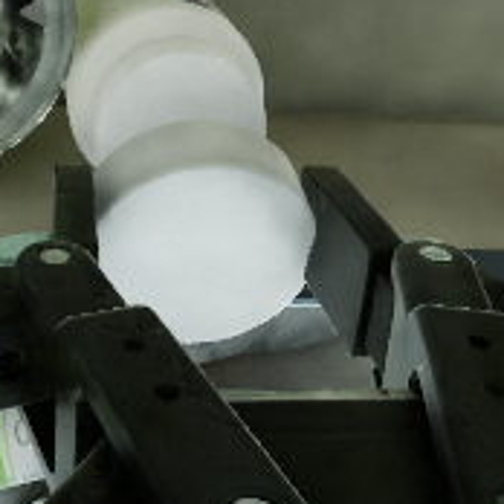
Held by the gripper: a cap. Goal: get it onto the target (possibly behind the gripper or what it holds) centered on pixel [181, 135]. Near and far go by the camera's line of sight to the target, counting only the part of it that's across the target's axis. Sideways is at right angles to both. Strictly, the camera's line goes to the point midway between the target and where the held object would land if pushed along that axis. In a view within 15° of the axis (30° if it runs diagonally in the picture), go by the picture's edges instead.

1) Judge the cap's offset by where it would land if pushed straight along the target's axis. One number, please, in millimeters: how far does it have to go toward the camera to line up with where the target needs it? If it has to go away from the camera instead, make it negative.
+6 mm
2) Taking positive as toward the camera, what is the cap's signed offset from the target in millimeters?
-6 mm
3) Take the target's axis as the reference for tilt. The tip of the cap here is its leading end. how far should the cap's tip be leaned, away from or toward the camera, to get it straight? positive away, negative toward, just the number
+10°
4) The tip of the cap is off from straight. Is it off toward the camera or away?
toward
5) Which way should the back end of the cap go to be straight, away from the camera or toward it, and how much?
Toward the camera, 10 degrees.
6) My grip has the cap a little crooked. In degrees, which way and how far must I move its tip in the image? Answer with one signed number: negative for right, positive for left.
6°
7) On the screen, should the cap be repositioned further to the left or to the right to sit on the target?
It should be repositioned further to the right.
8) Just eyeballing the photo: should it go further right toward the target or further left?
It should go further right.
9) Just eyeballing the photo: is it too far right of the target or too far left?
It's too far left.
